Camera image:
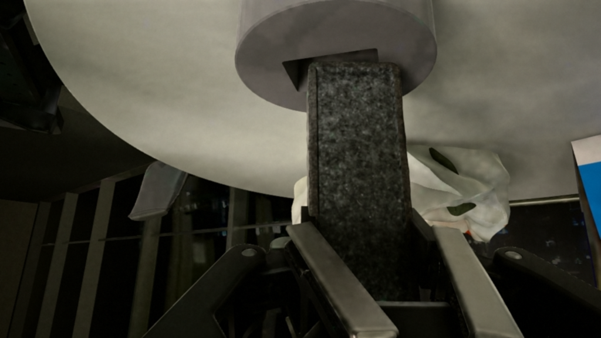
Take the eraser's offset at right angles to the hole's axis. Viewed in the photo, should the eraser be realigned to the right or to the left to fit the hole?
Left

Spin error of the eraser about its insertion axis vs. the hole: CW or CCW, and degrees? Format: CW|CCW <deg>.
CW 16.0

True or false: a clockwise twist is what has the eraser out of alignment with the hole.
True
